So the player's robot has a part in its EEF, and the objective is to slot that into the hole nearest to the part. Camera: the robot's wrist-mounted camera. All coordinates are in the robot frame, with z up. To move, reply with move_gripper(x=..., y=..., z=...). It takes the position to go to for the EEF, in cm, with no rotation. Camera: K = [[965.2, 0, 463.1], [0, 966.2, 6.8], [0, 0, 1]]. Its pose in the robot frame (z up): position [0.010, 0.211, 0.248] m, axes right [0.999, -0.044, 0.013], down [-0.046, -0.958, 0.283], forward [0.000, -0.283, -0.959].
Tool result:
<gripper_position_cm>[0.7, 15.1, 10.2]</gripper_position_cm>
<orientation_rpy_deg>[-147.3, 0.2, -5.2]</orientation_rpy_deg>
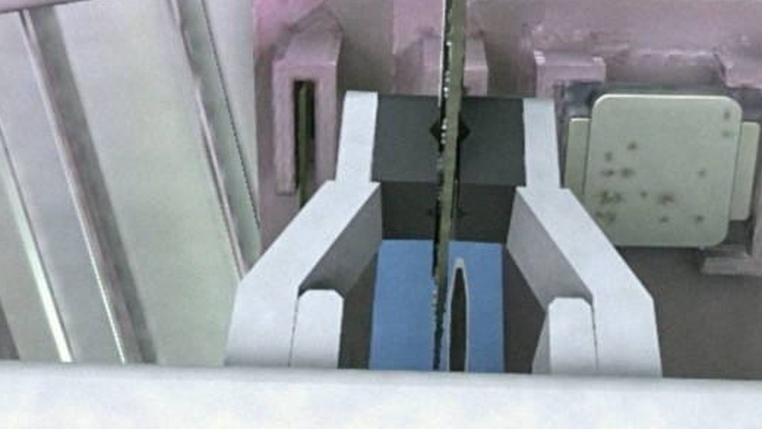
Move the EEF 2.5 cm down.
move_gripper(x=0.7, y=15.1, z=7.7)

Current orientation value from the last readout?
[-147.3, 0.2, -5.2]
